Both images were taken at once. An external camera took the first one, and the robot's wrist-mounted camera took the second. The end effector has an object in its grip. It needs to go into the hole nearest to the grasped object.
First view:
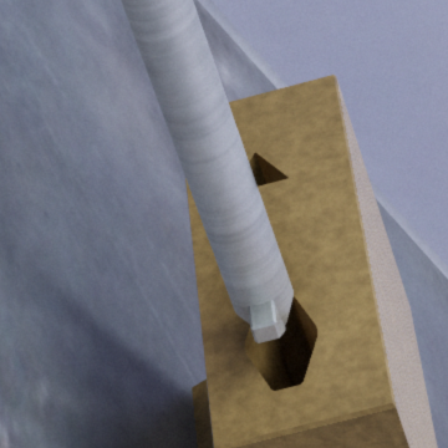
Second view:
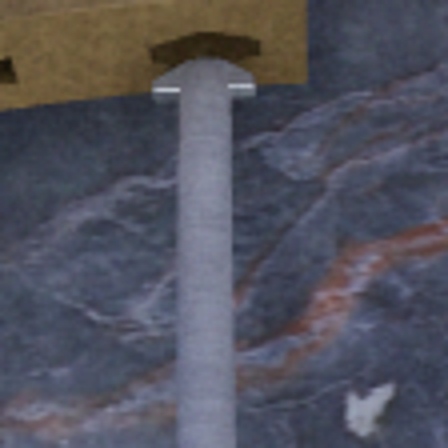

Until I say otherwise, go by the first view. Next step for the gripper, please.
It's lined up and straight, so slide it straight in.
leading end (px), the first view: [272, 323]
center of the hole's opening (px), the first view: [281, 339]
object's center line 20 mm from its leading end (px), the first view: [226, 194]
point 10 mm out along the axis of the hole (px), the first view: [258, 277]
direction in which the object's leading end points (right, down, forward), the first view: [0.27, 0.76, 0.58]
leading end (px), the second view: [204, 63]
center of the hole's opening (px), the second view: [205, 50]
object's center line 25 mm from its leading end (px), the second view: [204, 189]
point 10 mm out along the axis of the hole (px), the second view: [206, 97]
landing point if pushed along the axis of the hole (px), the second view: [204, 52]
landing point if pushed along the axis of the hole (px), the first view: [277, 339]
